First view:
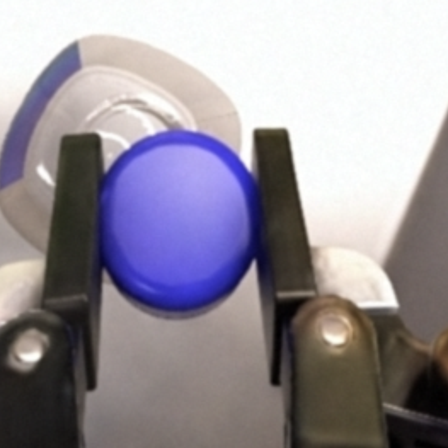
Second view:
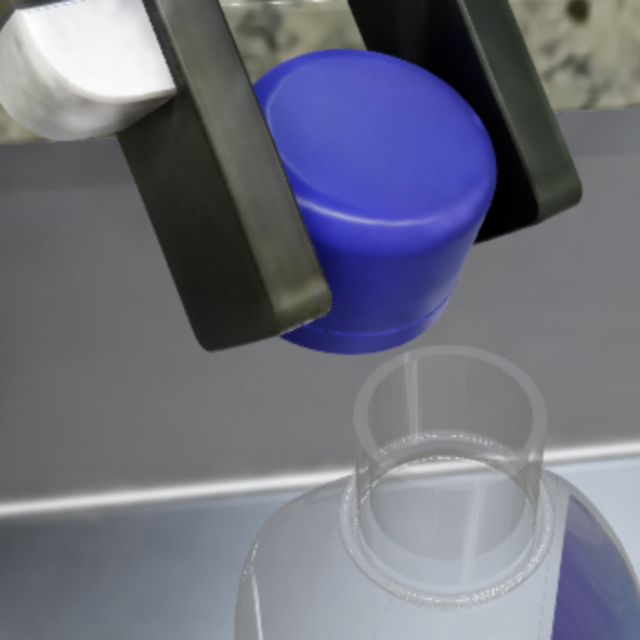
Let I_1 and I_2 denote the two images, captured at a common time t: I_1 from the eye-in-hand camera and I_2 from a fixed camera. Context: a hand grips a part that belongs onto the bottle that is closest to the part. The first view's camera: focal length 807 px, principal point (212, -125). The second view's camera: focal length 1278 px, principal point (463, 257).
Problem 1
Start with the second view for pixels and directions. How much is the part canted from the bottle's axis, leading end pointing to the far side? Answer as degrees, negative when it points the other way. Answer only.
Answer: 9

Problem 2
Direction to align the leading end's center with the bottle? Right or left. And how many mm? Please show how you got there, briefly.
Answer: Leading end at (335, 255), bottle at (450, 413)
Gap along the axis ≈ 21.2 mm
Pushed straight on, it lands at (340, 375)
Its miss has a component of 110.8 px left
Scale that way ≈ 7.58 px/mm
Offset = 110.8 / 7.58 = 14.6 mm
So: Right, 14.6 mm

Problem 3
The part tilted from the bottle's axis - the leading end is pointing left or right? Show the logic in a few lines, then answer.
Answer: Leading end at (335, 255)
20 mm back along its center line: (368, 143)
If it were straight, that would be at (331, 121)
The difference has a component of 38.6 px right
At about 8.95 px/mm, that's 38.6 / 8.95 = 4.3 mm
Its rear end leans asin(4.3 / 20) = 12° that way, so its leading end points left
So: Left

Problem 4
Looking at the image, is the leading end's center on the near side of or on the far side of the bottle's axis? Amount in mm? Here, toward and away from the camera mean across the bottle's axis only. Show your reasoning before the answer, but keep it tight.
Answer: Leading end at (335, 255), bottle at (450, 413)
Gap along the axis ≈ 21.2 mm
Pushed straight on, it lands at (340, 375)
Its miss has a component of 38.6 px to the far side
Scale that way ≈ 5.6 px/mm
Offset = 38.6 / 5.6 = 6.9 mm
So: Far side, 6.9 mm
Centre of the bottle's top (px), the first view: (135, 156)
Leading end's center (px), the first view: (177, 234)
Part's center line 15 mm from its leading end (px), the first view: (178, 219)
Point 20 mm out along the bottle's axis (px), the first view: (139, 158)
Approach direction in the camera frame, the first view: [-0.13, 0.31, 0.94]
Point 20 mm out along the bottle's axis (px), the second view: (456, 301)
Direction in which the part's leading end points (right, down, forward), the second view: [-0.26, 0.62, 0.74]
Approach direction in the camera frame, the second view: [-0.04, 0.75, 0.66]
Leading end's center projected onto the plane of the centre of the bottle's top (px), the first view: (168, 224)

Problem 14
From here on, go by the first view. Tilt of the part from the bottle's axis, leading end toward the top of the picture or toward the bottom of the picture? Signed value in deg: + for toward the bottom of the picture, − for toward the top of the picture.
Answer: 15

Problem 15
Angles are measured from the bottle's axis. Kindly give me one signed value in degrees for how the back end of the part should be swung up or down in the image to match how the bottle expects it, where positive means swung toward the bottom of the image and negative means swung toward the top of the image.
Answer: +15°
